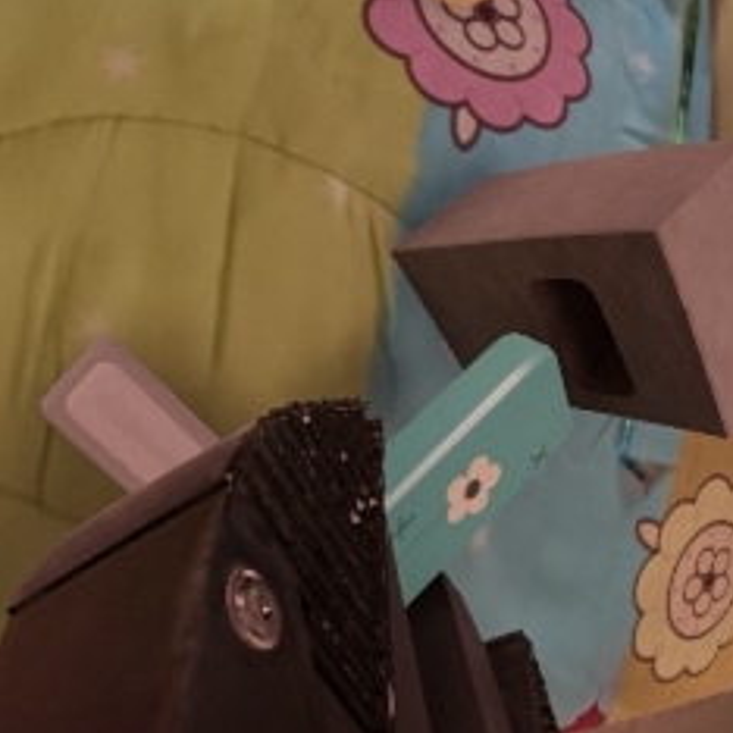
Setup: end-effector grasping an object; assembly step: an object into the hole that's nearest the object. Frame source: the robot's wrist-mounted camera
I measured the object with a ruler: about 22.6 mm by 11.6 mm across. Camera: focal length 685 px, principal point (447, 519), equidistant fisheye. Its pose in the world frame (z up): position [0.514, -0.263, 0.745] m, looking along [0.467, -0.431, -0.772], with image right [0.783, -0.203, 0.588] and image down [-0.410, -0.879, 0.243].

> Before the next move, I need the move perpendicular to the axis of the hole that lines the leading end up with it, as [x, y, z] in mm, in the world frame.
[-0.1, 0.2, 0.1]
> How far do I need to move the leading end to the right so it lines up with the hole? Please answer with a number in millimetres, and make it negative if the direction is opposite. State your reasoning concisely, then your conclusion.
Leading end at (545, 378), hole at (582, 339)
Gap along the axis ≈ 11.8 mm
Pushed straight in, it lands at (582, 340)
Its miss has a component of 0.6 px to the right
Scale that way ≈ 5.28 px/mm
Offset = 0.6 / 5.28 = 0.1 mm
Answer: -0.1
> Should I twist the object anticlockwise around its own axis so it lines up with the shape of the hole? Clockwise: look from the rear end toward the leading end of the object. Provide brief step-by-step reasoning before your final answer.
Across its leading end, its midline runs from (524, 368) to (568, 388)
Matched to the hole, that would run from (526, 374) to (566, 382)
So it's rolled about 16° clockwise
Answer: Yes
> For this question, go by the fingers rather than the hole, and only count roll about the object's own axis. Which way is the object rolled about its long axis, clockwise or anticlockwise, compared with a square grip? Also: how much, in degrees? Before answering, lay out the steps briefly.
Across its leading end, its midline runs from (524, 368) to (568, 388)
Square in the fingers, that would run from (525, 373) to (567, 384)
So it's rolled about 12° clockwise
Answer: 12 degrees clockwise
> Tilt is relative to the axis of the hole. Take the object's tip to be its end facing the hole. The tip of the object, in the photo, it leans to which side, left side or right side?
right
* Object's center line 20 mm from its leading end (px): (472, 451)
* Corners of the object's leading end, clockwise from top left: (510, 325), (557, 344), (578, 428), (536, 407)
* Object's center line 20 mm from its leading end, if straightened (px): (476, 452)
